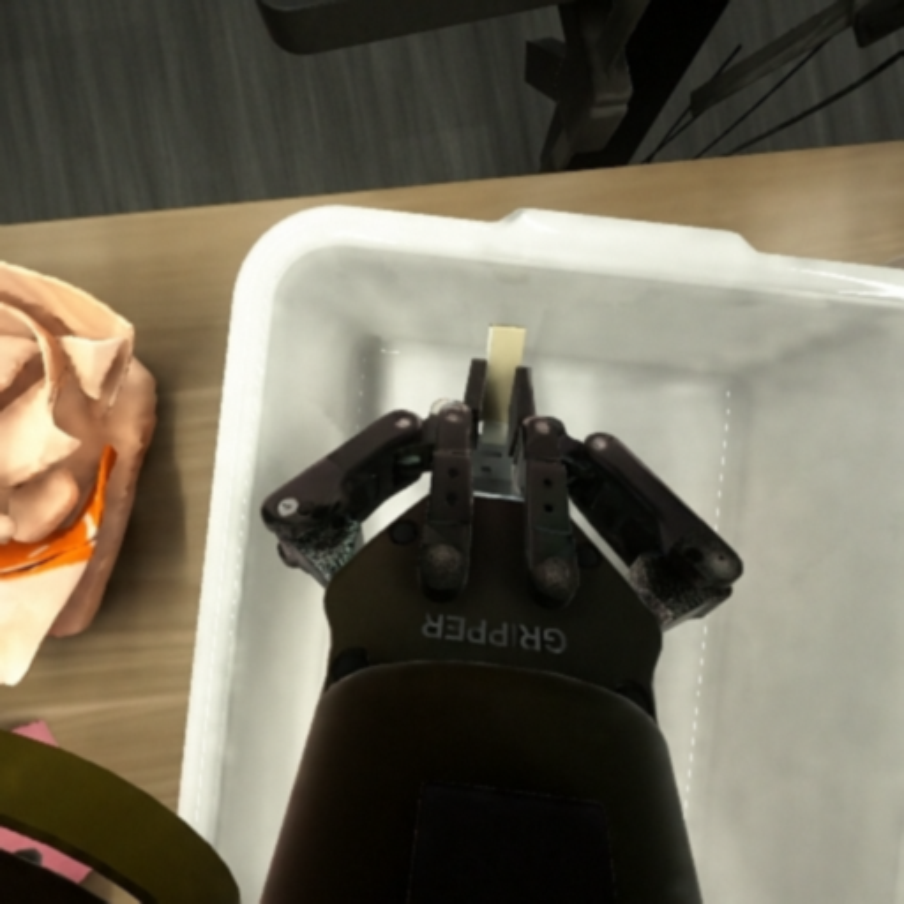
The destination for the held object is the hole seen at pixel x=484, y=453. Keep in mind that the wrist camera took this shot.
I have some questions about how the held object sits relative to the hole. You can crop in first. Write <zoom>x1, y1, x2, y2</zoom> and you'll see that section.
<zoom>420, 320, 600, 500</zoom>
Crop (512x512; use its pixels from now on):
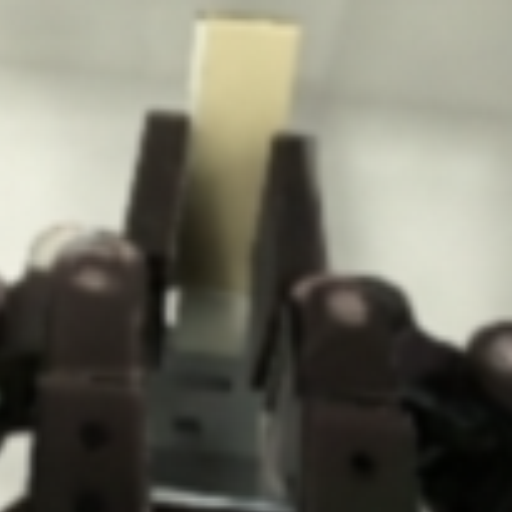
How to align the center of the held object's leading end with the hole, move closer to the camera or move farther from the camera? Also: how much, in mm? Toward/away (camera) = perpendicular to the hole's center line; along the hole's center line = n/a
4.0 mm closer
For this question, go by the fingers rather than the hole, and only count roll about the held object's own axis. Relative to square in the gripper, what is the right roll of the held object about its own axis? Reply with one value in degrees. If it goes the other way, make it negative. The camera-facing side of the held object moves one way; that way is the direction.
-0.5
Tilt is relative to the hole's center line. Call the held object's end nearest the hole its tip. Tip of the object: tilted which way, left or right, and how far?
1.9° to the right
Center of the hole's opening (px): (182, 380)
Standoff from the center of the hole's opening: 4.5 mm
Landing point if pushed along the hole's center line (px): (203, 372)
